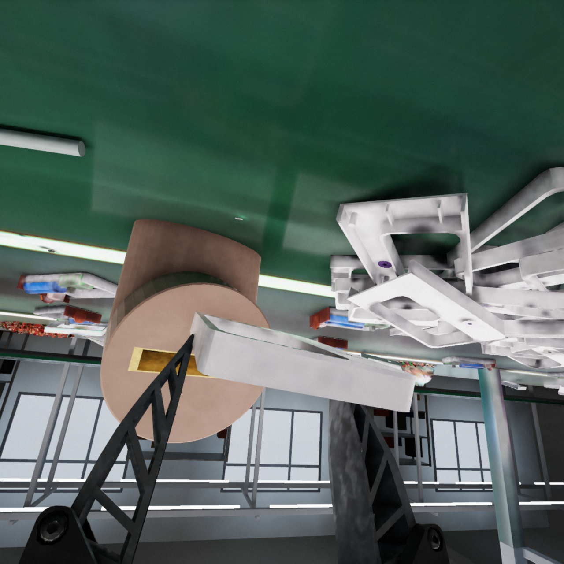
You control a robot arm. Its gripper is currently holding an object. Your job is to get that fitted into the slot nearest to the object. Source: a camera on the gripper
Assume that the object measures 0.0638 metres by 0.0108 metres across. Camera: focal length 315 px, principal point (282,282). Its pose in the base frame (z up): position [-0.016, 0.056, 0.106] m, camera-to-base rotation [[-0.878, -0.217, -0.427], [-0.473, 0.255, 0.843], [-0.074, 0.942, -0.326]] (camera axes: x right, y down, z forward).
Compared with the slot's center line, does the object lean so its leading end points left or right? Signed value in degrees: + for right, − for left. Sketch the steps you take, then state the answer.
Leading end at (250,334)
50 mm back along its center line: (275,348)
If it were straight, that would be at (293,374)
The difference has a component of 15.9 px left
At about 2.23 px/mm, that's 15.9 / 2.23 = 7.1 mm
Its tail end leans asin(7.1 / 50) = 8° that way, so its leading end points right
So: 8

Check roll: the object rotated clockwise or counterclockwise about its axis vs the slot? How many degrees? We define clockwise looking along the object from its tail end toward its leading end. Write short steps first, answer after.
Across its leading end, its midline runs from (247,344) to (252,324)
Matched to the slot, that would run from (248,344) to (252,324)
So it's rolled about 1° clockwise
So: 1° clockwise

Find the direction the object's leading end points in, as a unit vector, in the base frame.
[-0.15, 0.96, -0.25]

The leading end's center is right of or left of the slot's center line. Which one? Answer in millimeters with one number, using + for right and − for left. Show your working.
Leading end at (250,334), slot at (197,365)
Gap along the axis ≈ 22.9 mm
Pushed straight in, it lands at (237,321)
Its miss has a component of 41.7 px right
Scale that way ≈ 1.64 px/mm
Offset = 41.7 / 1.64 = 25.4 mm
So: 25.4

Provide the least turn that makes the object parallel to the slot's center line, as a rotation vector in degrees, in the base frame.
[-11, -5, -11]

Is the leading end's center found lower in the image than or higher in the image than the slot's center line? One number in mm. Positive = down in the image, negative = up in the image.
-23.6

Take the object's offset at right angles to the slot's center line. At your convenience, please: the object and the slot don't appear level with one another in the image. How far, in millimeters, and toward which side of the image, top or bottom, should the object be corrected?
Toward the bottom, 23.6 mm

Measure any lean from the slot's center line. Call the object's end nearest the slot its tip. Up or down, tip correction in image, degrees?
Up 14°

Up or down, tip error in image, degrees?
Down 14°

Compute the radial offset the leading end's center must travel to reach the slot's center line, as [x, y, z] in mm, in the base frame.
[17.0, 12.2, 27.7]

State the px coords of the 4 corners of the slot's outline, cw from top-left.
(142,349), (249,362), (243,379), (137,370)

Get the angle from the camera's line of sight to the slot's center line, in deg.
28

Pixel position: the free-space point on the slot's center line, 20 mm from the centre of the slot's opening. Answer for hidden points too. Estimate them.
(205,381)

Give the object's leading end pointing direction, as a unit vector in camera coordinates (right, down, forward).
[-0.30, 0.04, 0.95]

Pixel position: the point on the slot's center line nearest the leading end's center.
(206,383)

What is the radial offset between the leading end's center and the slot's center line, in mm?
34.7
